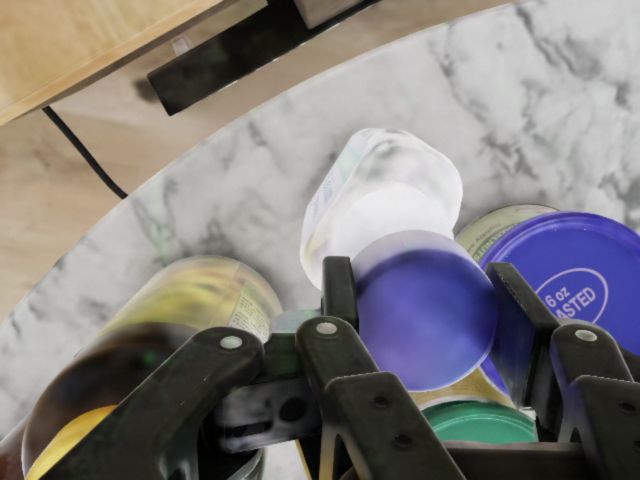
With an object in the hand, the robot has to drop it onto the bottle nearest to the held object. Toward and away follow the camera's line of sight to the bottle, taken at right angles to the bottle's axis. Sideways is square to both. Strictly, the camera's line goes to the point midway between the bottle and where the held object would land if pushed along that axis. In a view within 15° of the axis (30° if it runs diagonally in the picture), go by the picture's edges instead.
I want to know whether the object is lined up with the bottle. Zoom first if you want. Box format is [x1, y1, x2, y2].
[220, 10, 570, 360]
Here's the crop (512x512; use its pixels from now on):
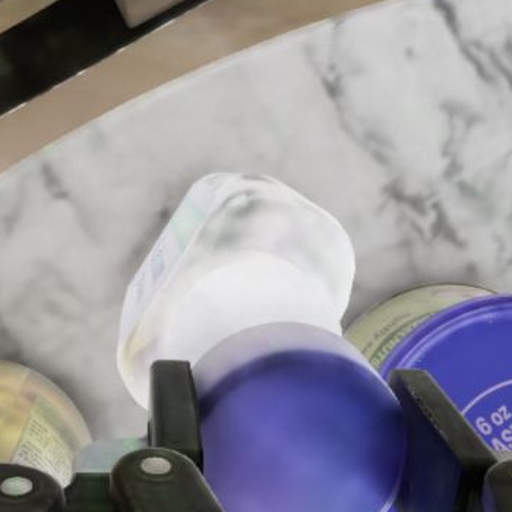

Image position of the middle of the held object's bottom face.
(278, 420)

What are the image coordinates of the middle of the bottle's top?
(254, 347)

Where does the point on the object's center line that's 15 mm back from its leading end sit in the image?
(294, 455)

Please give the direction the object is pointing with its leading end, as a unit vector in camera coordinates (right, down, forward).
[-0.05, -0.31, 0.95]

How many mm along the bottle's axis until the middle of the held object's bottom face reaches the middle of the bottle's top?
Can't tell exactly when looking along the axis: about 14 to 34 mm. A look from the side would help.

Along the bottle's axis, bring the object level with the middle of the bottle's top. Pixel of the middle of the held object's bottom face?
(265, 395)

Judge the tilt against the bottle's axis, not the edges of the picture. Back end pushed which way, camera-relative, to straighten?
Toward the camera.

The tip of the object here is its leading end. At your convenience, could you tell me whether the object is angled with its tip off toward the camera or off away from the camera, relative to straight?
Toward

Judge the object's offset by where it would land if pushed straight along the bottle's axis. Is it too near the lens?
No
